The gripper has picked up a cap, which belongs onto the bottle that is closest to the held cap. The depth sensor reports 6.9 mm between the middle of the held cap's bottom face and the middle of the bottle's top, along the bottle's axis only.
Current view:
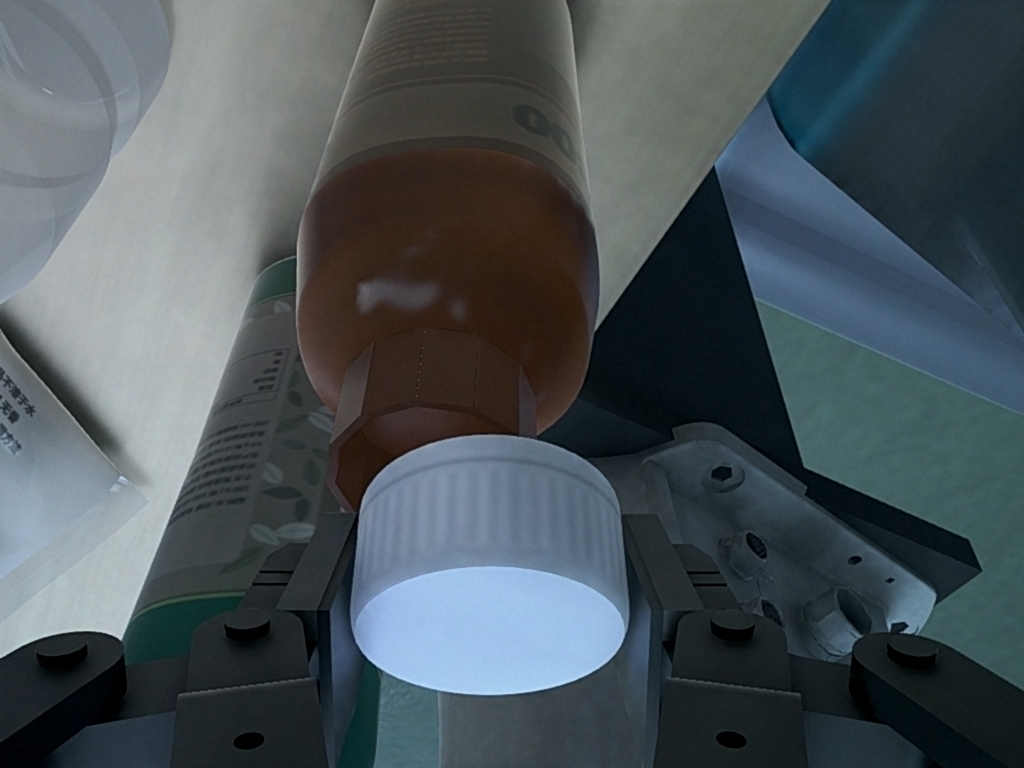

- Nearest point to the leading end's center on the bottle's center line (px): [427, 511]
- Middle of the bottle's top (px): [430, 478]
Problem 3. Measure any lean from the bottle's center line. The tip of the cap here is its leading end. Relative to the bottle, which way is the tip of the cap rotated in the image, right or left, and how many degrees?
Left, 2 degrees
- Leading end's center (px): [490, 510]
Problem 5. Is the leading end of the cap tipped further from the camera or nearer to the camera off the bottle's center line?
Nearer
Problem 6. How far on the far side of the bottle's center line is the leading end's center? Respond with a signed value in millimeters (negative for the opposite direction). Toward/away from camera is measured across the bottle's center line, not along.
-1.1
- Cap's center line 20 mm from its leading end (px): [490, 631]
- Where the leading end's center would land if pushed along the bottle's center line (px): [491, 477]
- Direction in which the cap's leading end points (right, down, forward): [-0.01, -0.75, 0.67]
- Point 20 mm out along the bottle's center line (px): [420, 581]
